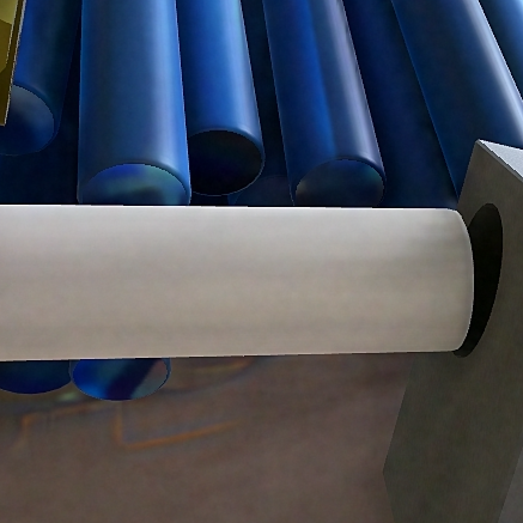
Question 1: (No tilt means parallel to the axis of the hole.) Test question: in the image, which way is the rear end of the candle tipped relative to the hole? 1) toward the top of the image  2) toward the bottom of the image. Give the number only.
2

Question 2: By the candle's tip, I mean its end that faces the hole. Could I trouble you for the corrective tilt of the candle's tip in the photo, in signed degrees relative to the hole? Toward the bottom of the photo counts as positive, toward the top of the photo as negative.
+11°
